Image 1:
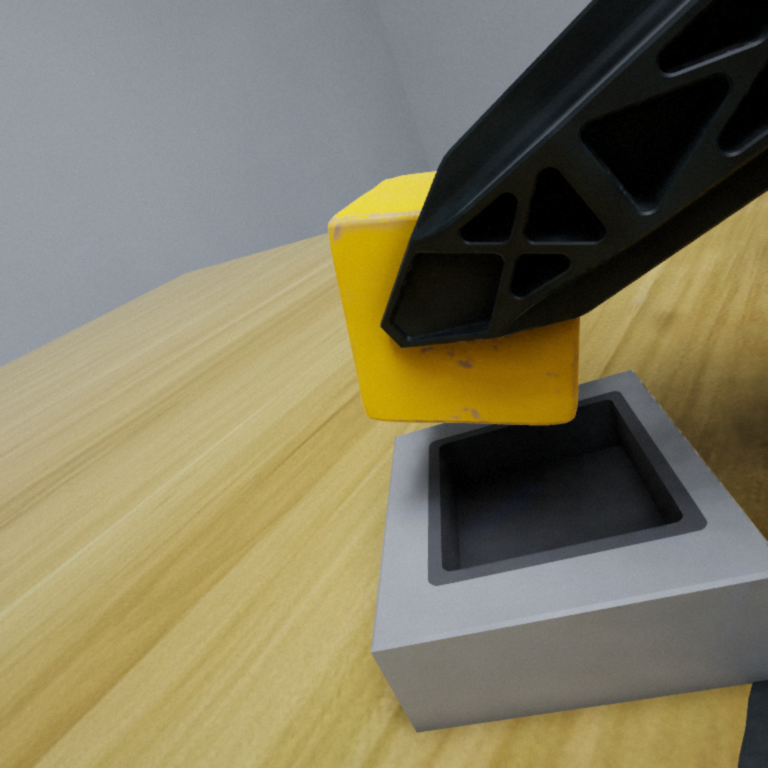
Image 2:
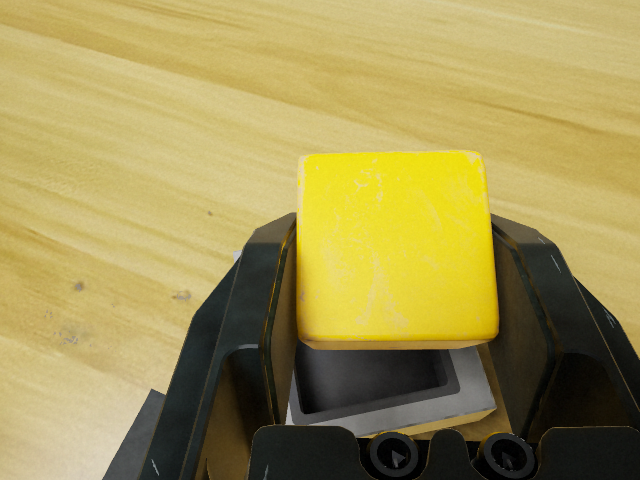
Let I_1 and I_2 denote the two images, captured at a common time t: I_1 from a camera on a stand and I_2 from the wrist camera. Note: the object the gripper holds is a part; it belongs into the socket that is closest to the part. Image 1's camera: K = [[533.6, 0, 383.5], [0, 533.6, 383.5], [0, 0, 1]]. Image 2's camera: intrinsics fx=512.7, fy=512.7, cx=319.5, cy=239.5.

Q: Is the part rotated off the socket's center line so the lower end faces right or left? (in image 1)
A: left

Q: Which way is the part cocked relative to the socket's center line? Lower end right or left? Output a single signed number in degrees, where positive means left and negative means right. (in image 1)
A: 13

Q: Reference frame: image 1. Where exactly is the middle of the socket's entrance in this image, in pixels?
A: (536, 475)

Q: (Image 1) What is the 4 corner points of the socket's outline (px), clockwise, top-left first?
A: (438, 445), (610, 398), (686, 520), (441, 573)

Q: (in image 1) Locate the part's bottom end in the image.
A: (476, 375)

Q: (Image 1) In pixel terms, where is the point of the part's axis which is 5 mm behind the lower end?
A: (475, 354)

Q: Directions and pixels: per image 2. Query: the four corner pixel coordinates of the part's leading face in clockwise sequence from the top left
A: (310, 209), (450, 206), (460, 349), (310, 350)

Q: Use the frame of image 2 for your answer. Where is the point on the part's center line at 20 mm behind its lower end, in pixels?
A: (387, 261)

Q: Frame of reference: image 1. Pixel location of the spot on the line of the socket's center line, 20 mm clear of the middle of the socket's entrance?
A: (512, 399)

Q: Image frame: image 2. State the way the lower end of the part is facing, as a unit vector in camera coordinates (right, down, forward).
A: [0.06, 0.25, 0.97]

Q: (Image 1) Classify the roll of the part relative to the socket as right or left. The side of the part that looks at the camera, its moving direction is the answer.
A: left

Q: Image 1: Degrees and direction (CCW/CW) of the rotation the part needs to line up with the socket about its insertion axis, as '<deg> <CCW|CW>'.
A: 11 CCW

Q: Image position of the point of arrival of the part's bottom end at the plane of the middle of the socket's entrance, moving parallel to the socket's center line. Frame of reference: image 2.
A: (378, 306)

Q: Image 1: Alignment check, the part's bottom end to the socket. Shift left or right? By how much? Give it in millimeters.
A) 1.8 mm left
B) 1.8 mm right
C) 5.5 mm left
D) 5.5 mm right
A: D

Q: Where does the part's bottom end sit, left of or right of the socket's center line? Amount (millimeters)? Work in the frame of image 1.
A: 5.5 mm left

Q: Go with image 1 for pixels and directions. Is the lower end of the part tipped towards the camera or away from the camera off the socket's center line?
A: away

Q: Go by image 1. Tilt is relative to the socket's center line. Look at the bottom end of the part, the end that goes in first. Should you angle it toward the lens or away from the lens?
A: toward

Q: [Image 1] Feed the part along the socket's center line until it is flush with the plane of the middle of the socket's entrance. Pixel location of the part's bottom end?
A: (506, 460)

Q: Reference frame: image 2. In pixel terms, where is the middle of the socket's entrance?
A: (358, 328)

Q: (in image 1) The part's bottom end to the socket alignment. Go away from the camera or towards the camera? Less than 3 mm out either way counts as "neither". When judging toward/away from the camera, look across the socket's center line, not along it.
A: towards

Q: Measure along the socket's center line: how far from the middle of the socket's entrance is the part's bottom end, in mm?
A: 23.9 mm

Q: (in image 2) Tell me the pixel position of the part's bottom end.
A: (382, 276)

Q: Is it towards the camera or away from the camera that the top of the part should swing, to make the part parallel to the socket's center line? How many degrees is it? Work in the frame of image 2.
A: 13° away

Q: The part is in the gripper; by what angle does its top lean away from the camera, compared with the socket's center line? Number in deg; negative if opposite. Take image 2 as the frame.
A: -13

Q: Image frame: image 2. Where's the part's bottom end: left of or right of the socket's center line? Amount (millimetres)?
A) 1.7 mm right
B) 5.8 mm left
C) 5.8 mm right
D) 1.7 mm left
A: C
